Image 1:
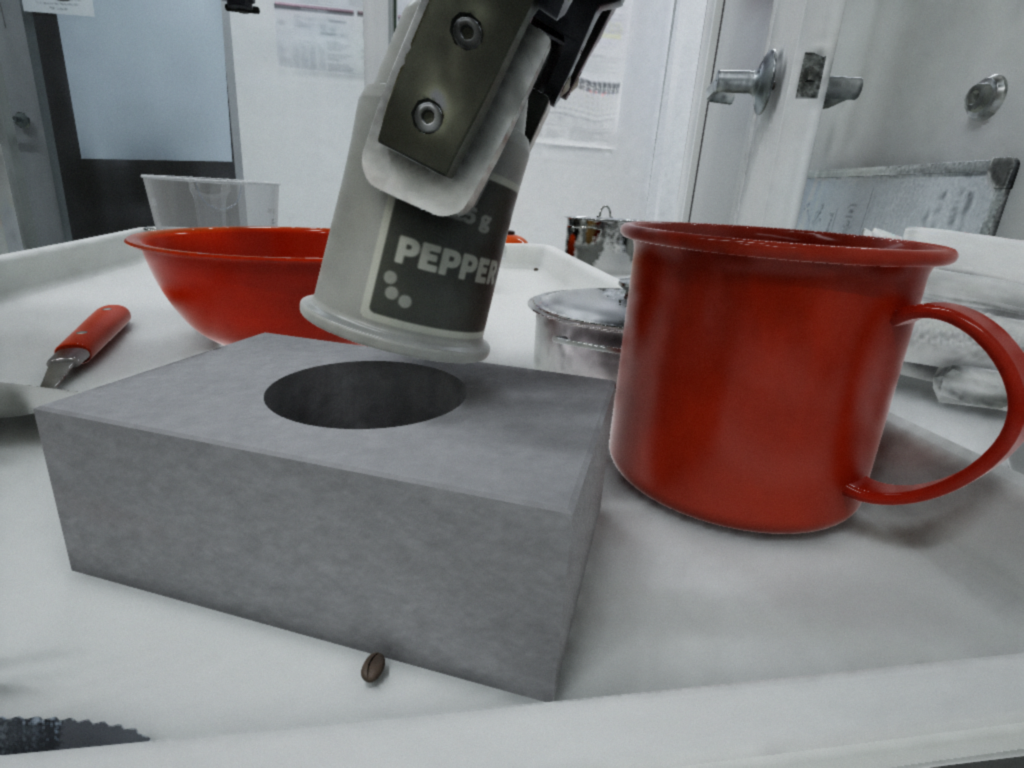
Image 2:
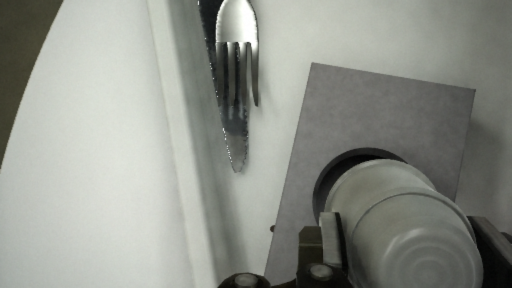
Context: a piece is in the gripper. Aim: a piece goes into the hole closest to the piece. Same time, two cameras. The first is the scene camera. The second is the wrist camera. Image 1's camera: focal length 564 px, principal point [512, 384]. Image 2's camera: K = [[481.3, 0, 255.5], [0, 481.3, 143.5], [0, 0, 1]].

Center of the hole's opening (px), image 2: [368, 202]
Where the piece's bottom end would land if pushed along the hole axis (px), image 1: [397, 384]
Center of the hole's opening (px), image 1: [369, 389]
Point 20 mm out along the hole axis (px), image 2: [369, 200]
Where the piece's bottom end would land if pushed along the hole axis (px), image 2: [379, 216]

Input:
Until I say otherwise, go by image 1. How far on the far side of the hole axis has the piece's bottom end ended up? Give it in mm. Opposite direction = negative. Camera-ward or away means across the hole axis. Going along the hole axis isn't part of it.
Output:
3.1

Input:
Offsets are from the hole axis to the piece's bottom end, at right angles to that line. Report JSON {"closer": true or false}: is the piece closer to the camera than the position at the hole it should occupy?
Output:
{"closer": false}

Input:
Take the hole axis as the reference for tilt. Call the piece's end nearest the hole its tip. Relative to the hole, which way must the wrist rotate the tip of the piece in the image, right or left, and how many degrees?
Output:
Right, 14 degrees

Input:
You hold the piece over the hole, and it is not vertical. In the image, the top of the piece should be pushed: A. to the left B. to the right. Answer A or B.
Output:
A
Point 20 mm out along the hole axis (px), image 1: [367, 309]
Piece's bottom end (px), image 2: [381, 216]

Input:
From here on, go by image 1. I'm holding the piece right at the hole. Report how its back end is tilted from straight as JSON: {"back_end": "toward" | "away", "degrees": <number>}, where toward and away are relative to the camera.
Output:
{"back_end": "away", "degrees": 2}

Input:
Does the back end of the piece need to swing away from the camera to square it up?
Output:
No
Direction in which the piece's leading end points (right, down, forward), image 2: [0.09, -0.07, 0.99]
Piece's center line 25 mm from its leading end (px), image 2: [394, 231]
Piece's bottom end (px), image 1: [397, 332]
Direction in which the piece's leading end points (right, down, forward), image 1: [-0.28, 0.93, 0.23]
